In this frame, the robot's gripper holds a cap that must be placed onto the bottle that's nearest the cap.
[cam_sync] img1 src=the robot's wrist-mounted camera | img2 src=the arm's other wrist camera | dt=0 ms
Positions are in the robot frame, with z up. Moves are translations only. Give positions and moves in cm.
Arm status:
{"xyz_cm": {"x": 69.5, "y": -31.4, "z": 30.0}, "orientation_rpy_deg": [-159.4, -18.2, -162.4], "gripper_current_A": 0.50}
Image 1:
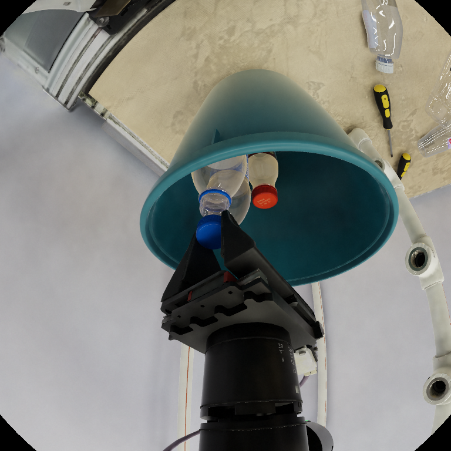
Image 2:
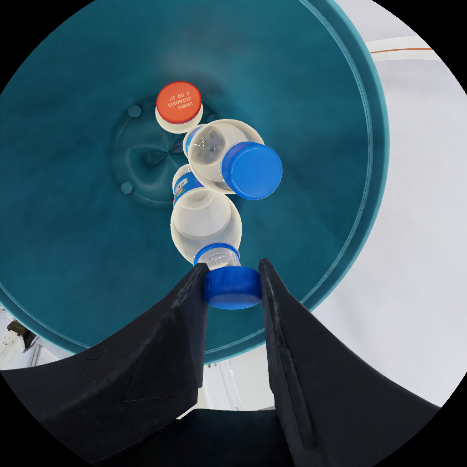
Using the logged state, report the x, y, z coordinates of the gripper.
{"x": 69.5, "y": -31.4, "z": 30.0}
